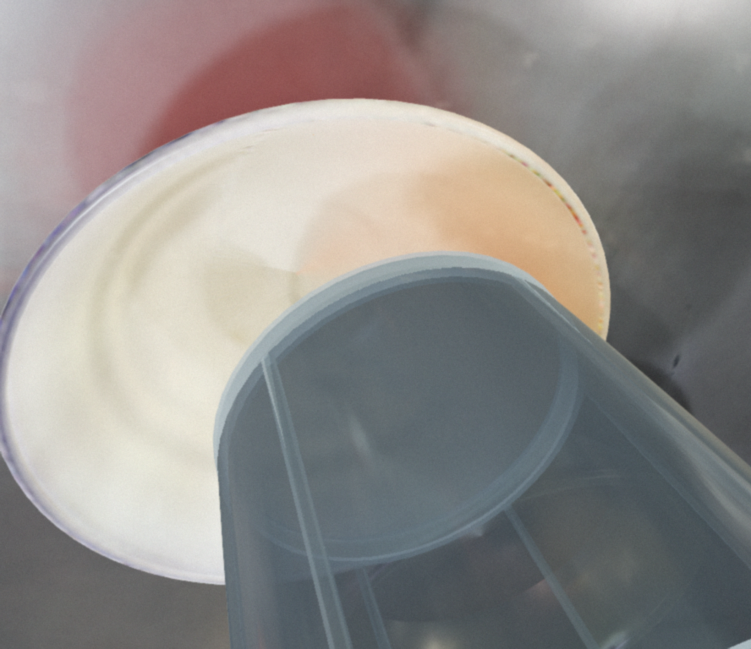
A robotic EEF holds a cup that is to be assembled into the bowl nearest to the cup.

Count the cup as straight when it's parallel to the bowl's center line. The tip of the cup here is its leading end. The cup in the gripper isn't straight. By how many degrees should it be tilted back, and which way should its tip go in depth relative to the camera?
2°, tip toward the camera

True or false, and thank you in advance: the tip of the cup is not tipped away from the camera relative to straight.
False

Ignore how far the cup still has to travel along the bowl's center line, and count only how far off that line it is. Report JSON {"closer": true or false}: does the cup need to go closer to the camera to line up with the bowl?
{"closer": true}

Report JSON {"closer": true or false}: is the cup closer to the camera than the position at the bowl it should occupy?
{"closer": false}

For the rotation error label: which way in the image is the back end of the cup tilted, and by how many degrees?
Right, 3°

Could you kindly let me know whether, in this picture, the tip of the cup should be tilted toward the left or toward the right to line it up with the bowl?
The tip should be tilted toward the right.
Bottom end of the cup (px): (405, 414)
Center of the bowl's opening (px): (339, 399)
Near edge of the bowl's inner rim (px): (230, 138)
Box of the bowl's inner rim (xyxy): [6, 118, 600, 581]
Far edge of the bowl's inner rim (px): (403, 549)
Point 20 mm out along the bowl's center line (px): (353, 441)
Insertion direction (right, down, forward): [-0.32, -0.59, 0.74]
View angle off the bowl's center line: 45°
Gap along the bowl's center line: 6.5 mm
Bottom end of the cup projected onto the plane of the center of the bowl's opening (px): (400, 401)
